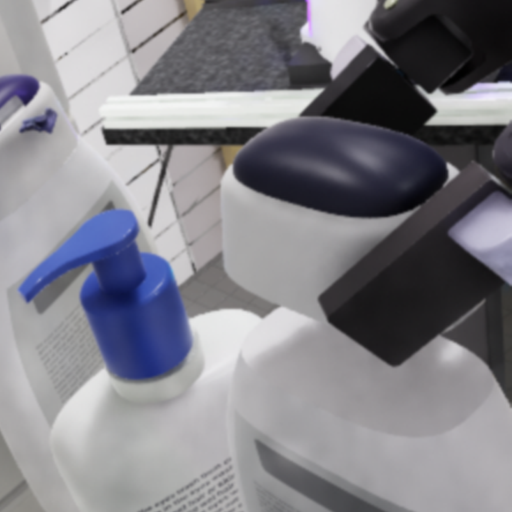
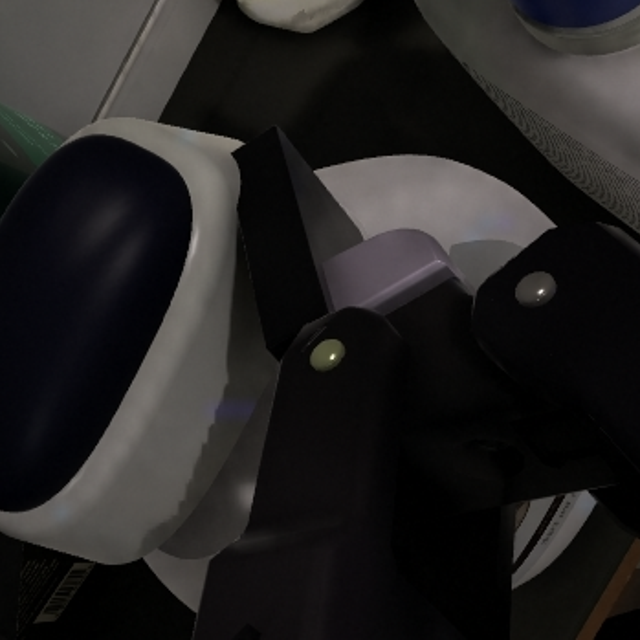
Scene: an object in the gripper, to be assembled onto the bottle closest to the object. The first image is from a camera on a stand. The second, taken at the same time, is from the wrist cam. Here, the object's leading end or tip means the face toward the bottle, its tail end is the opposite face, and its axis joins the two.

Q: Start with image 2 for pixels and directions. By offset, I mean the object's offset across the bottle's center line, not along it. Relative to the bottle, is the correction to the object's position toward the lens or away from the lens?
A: Away from the lens
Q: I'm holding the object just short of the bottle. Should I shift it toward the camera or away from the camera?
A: I should shift it away from the camera.
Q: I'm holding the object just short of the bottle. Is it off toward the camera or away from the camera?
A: It's off toward the camera.
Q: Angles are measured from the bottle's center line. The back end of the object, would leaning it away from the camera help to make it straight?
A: Yes
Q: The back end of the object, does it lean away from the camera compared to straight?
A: No
